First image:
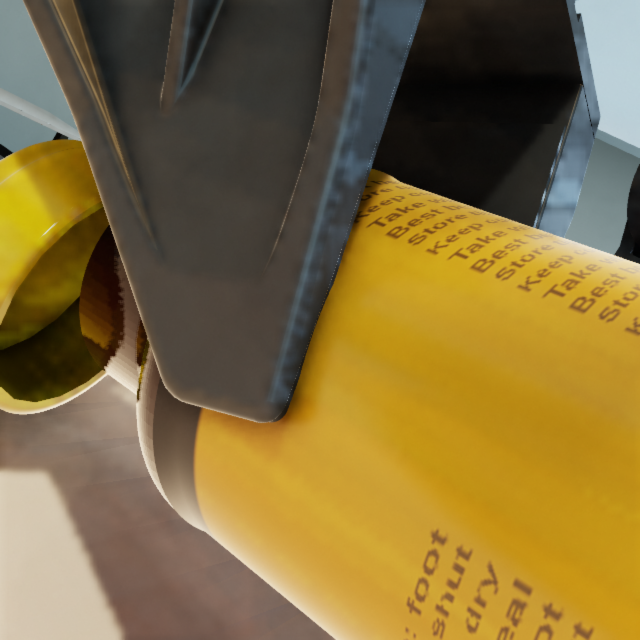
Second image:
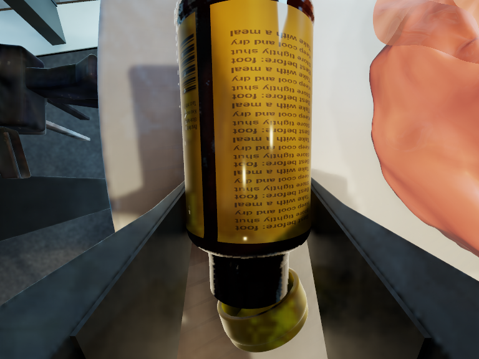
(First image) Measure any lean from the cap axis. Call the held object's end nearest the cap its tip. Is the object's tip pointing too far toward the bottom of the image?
Yes
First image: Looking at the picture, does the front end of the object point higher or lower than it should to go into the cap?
lower
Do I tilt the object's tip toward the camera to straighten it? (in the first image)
Yes.
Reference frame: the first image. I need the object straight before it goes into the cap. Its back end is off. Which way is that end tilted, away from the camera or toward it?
Toward the camera.
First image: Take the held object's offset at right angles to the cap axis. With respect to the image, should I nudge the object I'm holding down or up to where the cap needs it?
down
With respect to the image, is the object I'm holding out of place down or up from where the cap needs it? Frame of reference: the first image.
up
